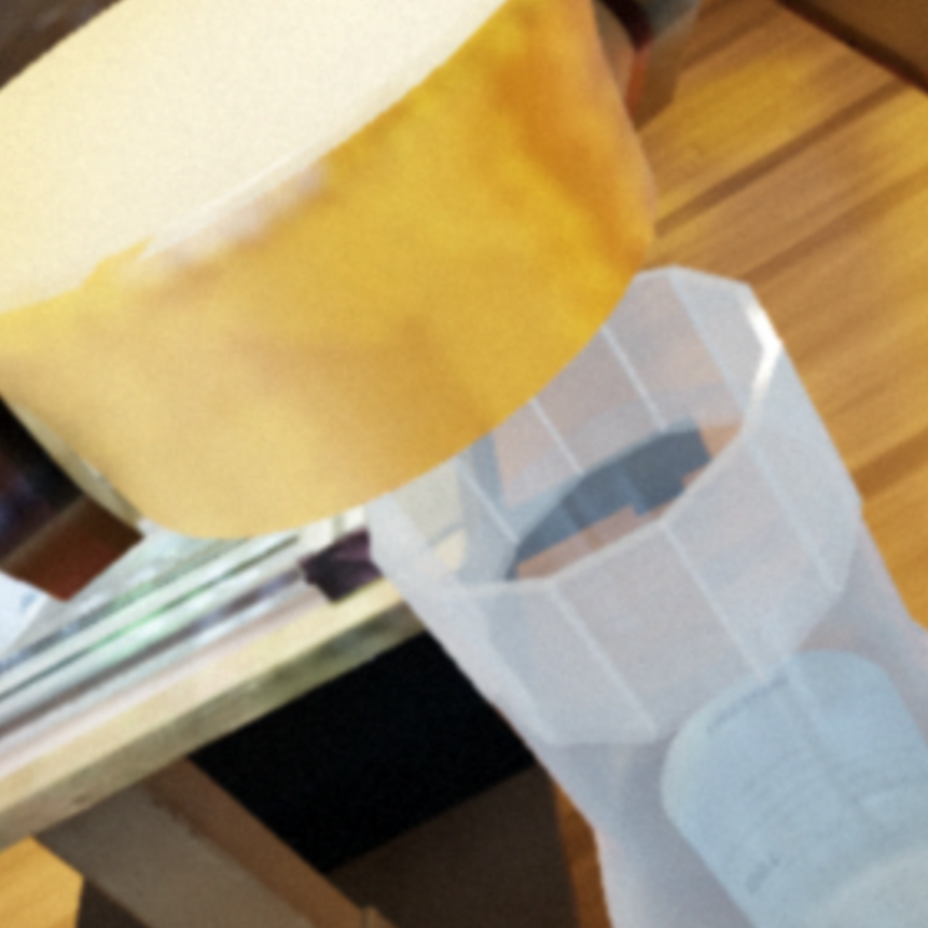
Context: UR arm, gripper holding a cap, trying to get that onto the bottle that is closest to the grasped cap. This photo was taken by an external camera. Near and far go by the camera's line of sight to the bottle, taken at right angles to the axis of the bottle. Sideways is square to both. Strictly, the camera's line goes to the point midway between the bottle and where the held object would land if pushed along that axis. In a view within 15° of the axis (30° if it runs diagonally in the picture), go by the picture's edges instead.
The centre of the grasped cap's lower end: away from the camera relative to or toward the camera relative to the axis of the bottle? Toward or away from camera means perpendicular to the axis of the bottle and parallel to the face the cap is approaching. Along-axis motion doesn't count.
toward
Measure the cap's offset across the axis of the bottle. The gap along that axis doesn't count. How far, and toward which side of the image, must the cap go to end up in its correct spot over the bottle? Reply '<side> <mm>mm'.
right 7.0mm
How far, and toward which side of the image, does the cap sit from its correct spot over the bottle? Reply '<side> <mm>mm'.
left 7.0mm
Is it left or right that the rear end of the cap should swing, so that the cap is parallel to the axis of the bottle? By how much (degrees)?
0.1° right
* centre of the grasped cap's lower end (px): (388, 311)
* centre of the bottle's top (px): (564, 416)
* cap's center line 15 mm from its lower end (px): (275, 153)
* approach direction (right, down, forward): [0.41, 0.73, 0.55]
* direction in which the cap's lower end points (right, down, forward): [0.41, 0.73, 0.55]
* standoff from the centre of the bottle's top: 22.1 mm
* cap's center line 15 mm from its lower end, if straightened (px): (275, 153)
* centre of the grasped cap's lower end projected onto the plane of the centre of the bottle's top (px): (526, 505)
